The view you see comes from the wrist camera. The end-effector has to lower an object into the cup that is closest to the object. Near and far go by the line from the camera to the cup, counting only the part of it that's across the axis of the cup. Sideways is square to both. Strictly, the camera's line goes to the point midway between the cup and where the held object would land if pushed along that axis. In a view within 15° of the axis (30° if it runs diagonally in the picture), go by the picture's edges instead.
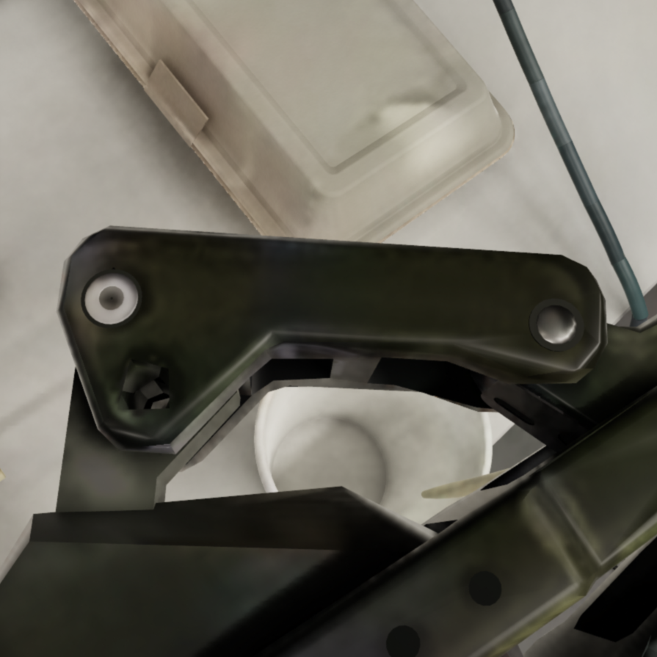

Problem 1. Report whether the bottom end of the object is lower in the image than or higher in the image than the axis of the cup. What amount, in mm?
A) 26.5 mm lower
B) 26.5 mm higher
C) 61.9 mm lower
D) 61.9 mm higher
A
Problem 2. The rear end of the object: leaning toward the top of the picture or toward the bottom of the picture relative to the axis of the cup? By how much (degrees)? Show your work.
Leading end at x=424, y=494
50 mm back along its center line: x=470, y=479
If it were straight, that would be at x=467, y=477
The difference has a component of 2.7 px toward the bottom of the picture
At about 3.37 px/mm, that's 2.7 / 3.37 = 0.8 mm
Its rear end leans asin(0.8 / 50) = 1° that way, so its leading end points toward the top of the picture
=> 1 deg down
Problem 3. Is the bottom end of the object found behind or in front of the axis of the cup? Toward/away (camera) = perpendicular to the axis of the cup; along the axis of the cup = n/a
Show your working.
Leading end at x=424, y=494, cup at x=377, y=436
Gap along the axis ≈ 0.8 mm
Pushed straight in, it lands at x=424, y=495
Its miss has a component of 11.9 px away from the viewer
Scale that way ≈ 2.65 px/mm
Offset = 11.9 / 2.65 = 4.5 mm
=> Behind
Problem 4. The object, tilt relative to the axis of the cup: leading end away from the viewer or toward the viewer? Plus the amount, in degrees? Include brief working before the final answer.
Leading end at x=424, y=494
50 mm back along its center line: x=470, y=479
If it were straight, that would be at x=467, y=477
The difference has a component of 0.8 px away from the viewer
At about 3.08 px/mm, that's 0.8 / 3.08 = 0.3 mm
Its rear end leans asin(0.3 / 50) = 0° that way
=> 0 deg
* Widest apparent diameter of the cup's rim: 228 px
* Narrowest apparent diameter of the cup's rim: 217 px
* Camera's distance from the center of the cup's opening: 31.4 cm
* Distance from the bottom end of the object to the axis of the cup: 26.9 mm
